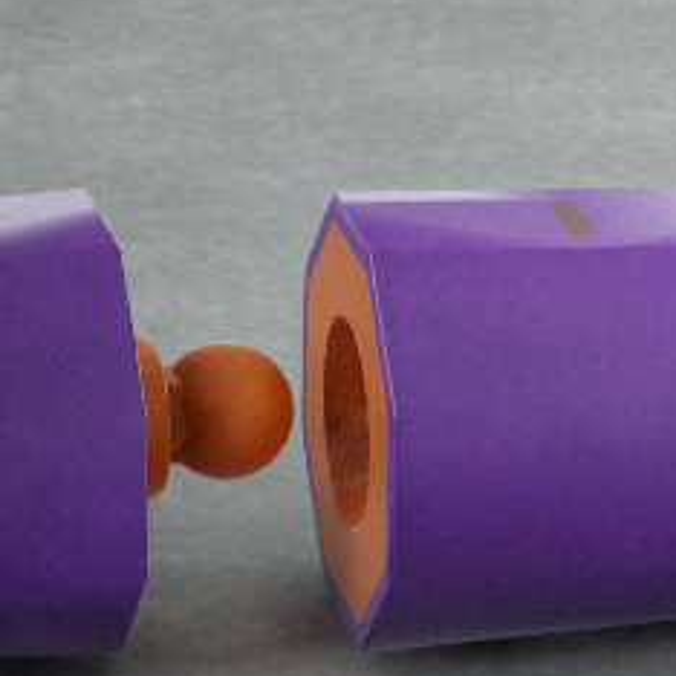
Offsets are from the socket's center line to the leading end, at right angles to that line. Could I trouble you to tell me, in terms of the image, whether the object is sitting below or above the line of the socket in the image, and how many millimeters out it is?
Above, 1.6 mm
